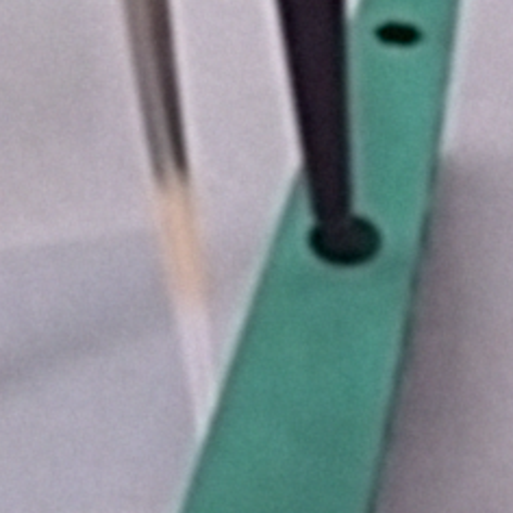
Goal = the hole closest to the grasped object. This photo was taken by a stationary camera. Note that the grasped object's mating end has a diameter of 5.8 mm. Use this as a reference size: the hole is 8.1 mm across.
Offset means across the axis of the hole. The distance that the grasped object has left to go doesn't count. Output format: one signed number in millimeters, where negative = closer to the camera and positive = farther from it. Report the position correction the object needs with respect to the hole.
2.3
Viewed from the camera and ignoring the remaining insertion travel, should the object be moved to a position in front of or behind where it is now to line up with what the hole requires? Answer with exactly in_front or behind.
behind
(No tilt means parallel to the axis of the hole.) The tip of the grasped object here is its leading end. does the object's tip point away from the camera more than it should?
yes
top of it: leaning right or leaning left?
left
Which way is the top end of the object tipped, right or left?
It's tipped left.
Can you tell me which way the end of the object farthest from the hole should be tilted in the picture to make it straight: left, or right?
Right
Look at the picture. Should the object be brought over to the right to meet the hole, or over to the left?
right
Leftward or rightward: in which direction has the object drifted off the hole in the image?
Leftward
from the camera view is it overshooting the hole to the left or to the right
to the left
